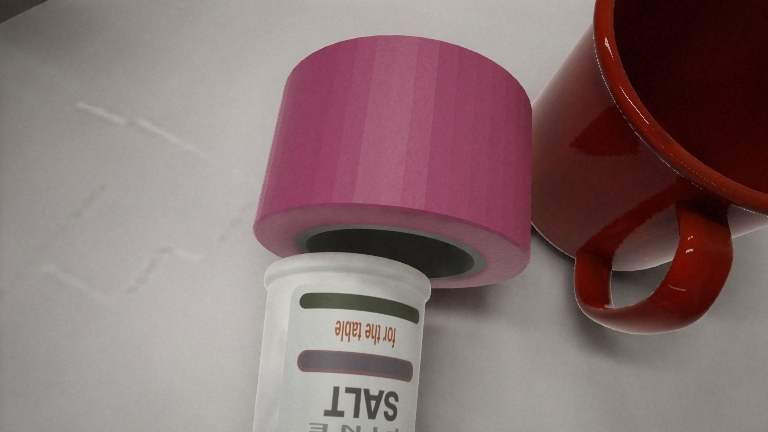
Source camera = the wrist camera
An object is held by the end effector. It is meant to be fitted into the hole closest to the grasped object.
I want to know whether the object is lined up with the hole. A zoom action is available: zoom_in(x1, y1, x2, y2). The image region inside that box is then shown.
zoom_in(110, 12, 530, 432)
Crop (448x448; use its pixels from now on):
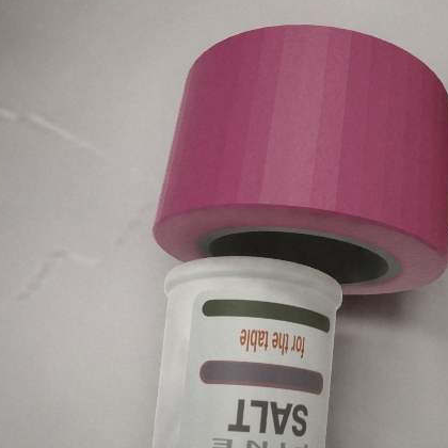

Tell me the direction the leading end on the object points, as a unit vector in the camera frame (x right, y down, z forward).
[0.07, -0.91, 0.42]

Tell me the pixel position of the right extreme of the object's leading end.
(341, 292)

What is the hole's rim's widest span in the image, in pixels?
181 px

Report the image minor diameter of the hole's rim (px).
48 px

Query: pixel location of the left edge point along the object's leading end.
(167, 277)

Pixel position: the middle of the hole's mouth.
(297, 261)

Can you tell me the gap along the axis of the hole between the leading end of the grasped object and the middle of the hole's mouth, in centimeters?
0.6 cm

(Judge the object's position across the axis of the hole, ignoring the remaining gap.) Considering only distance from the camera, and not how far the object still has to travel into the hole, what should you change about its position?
Move it closer to the camera

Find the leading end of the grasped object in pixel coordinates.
(255, 284)

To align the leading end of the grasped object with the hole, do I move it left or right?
Right

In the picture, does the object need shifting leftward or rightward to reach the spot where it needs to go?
It needs shifting rightward.

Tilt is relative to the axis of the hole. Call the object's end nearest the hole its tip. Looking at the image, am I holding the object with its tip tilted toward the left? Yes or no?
Yes

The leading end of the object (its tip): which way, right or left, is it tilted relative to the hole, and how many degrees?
Left, 2.5°

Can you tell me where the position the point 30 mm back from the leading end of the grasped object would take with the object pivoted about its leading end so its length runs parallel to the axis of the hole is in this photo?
(237, 408)

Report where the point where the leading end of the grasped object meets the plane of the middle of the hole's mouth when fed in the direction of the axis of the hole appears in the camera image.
(258, 260)

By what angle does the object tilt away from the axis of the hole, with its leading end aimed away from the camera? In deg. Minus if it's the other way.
4.6
